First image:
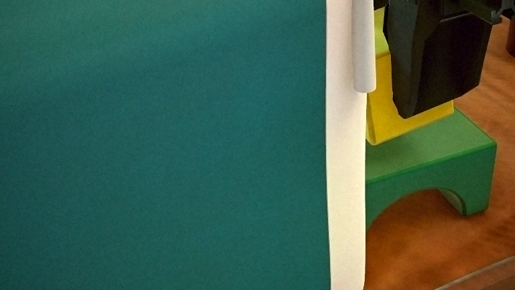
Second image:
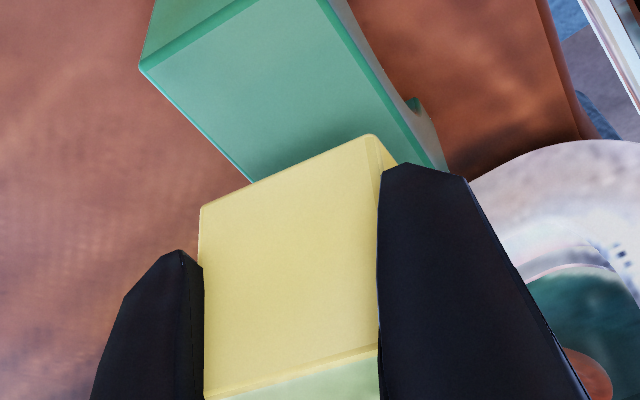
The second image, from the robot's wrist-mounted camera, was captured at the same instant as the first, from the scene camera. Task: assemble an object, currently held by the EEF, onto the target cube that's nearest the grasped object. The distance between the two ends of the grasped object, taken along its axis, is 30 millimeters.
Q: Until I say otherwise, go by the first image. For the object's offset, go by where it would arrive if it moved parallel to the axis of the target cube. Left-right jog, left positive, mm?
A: -2 mm
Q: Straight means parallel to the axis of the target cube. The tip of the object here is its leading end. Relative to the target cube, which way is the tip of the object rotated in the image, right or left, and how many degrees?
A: Right, 8.2 degrees
